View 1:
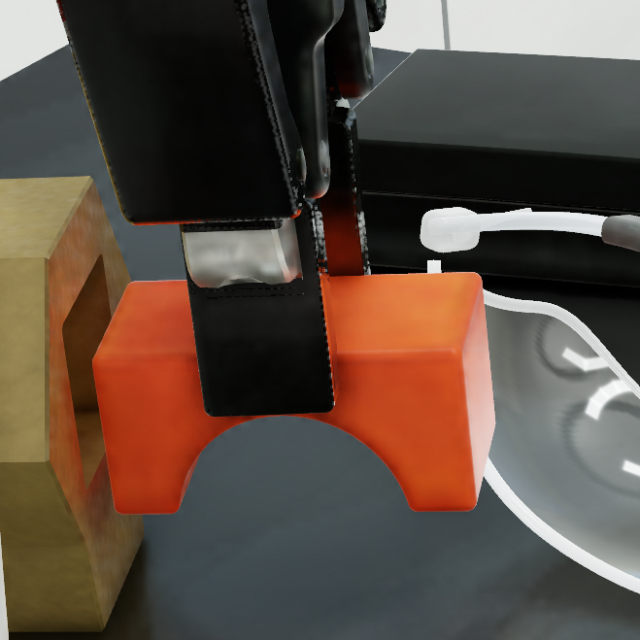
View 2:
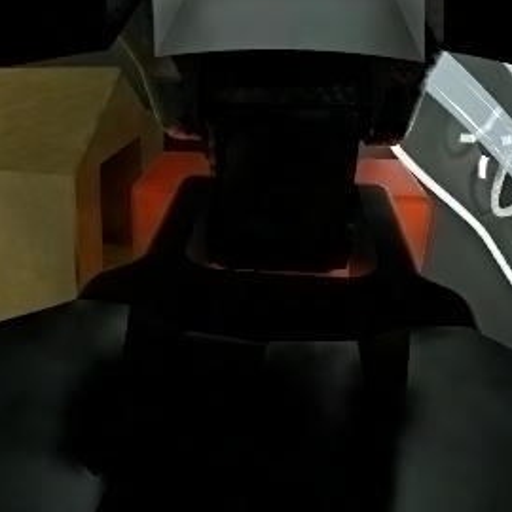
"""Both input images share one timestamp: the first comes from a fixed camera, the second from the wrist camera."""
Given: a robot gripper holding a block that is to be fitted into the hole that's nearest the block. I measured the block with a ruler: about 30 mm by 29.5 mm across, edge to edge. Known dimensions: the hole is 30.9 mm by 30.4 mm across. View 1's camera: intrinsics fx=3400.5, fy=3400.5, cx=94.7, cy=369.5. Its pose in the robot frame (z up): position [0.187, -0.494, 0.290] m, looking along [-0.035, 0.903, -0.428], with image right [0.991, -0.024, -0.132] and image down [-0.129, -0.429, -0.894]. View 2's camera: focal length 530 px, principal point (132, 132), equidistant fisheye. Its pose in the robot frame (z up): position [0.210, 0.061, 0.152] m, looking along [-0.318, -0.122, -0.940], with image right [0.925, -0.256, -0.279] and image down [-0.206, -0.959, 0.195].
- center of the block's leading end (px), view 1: (120, 396)
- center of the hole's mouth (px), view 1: (94, 370)
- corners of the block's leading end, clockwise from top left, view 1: (126, 278), (149, 432), (113, 517), (89, 358)
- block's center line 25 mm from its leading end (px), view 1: (264, 394)
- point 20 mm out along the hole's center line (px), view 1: (208, 367)
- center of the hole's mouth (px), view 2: (124, 211)
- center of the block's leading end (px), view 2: (148, 225)
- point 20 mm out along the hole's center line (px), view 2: (209, 218)
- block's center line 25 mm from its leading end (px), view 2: (254, 232)
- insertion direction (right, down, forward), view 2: [-0.96, -0.04, 0.28]
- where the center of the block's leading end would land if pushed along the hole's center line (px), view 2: (128, 223)
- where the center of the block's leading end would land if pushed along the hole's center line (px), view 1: (91, 397)

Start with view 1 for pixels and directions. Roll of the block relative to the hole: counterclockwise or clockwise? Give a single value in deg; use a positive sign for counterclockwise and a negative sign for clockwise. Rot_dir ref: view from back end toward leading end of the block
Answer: 1

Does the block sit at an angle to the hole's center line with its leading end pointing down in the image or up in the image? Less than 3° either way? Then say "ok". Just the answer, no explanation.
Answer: ok

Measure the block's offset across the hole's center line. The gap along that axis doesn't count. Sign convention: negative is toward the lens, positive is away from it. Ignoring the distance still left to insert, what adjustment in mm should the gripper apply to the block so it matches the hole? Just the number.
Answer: 2.3

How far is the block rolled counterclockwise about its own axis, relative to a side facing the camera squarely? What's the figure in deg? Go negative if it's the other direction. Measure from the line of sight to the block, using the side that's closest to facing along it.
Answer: 28

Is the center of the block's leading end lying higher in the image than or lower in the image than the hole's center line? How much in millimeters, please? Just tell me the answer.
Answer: lower, 4.6 mm

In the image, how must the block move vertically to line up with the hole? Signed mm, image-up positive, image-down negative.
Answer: +4.6 mm

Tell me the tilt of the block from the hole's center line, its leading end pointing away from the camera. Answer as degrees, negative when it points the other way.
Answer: 0
